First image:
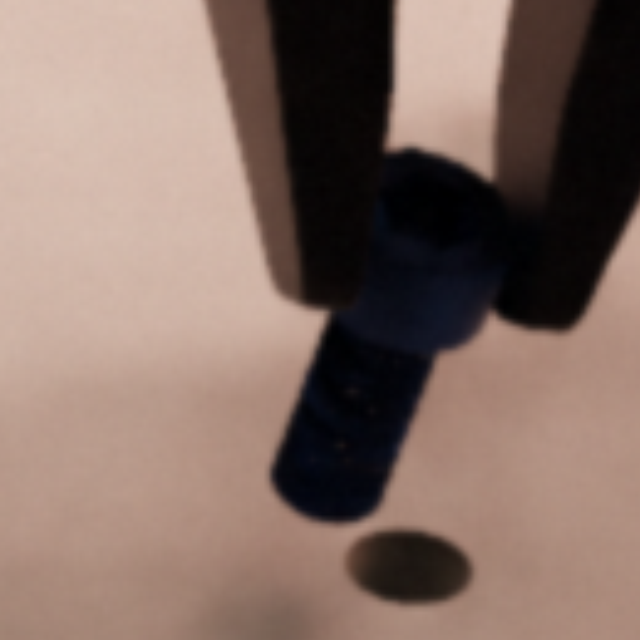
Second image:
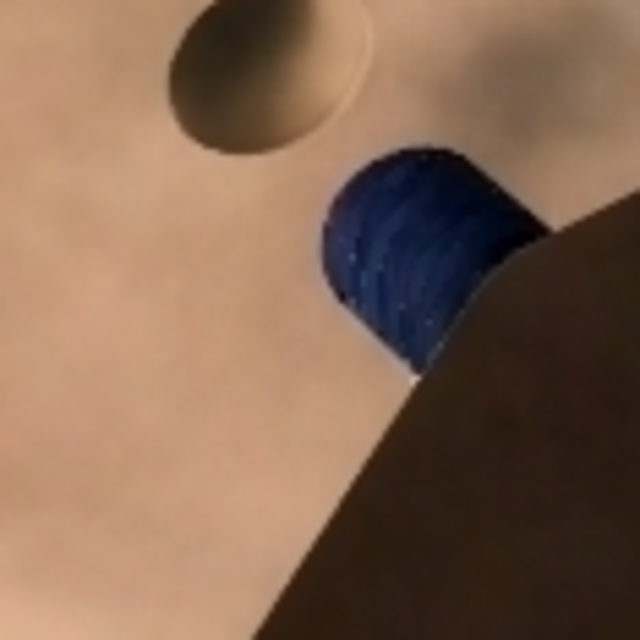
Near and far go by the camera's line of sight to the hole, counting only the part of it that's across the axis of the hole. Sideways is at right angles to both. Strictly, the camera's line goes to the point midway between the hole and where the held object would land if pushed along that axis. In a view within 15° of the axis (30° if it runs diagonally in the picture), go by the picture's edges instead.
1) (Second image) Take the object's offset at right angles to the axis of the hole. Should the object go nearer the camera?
Yes

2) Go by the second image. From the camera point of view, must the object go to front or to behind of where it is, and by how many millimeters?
To front, 7 mm

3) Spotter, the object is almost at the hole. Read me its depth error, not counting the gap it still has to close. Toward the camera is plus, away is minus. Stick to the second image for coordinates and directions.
-7 mm

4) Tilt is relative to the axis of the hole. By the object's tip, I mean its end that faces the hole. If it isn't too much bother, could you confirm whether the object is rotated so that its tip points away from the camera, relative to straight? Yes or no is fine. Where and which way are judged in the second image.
Yes

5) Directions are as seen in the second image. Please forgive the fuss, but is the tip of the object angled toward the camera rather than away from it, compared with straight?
No

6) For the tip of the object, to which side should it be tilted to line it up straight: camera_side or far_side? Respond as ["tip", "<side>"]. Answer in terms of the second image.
["tip", "camera_side"]

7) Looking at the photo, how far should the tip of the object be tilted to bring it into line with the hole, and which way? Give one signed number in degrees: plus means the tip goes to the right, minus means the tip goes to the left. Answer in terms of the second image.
7.6°

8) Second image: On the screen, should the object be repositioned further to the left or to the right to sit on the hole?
It should be repositioned further to the left.

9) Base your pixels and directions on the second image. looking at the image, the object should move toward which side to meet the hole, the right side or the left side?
the left side
